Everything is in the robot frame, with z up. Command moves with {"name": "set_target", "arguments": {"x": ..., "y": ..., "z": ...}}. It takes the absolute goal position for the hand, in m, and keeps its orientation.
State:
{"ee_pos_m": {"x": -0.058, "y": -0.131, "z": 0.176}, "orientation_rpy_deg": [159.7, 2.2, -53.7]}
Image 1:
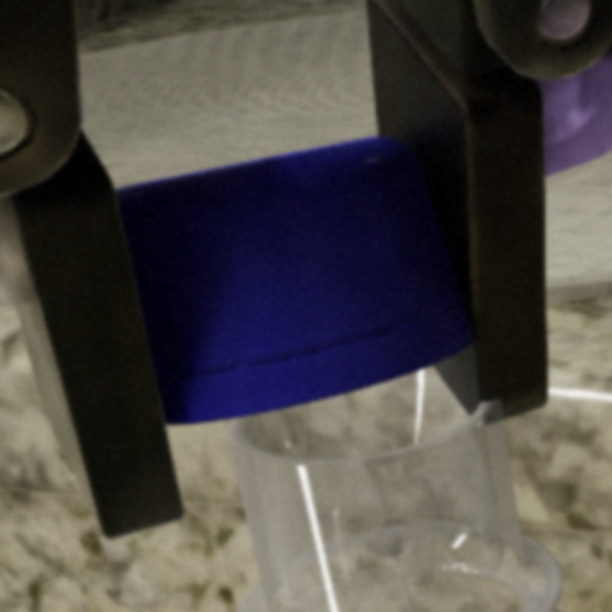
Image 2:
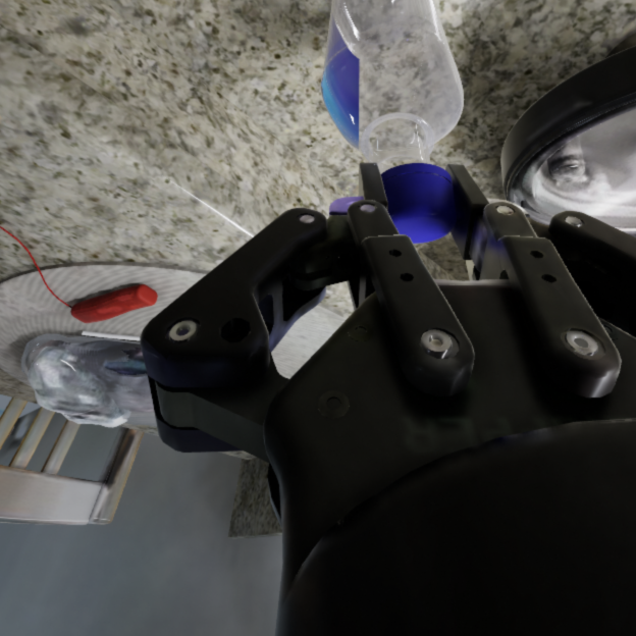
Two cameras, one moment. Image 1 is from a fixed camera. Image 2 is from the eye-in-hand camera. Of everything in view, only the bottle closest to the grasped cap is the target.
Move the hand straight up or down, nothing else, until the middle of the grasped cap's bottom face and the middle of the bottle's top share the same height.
{"name": "set_target", "arguments": {"x": -0.058, "y": -0.131, "z": 0.171}}
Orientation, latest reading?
[159.7, 2.2, -53.7]
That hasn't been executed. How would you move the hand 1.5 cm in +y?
{"name": "set_target", "arguments": {"x": -0.058, "y": -0.116, "z": 0.176}}
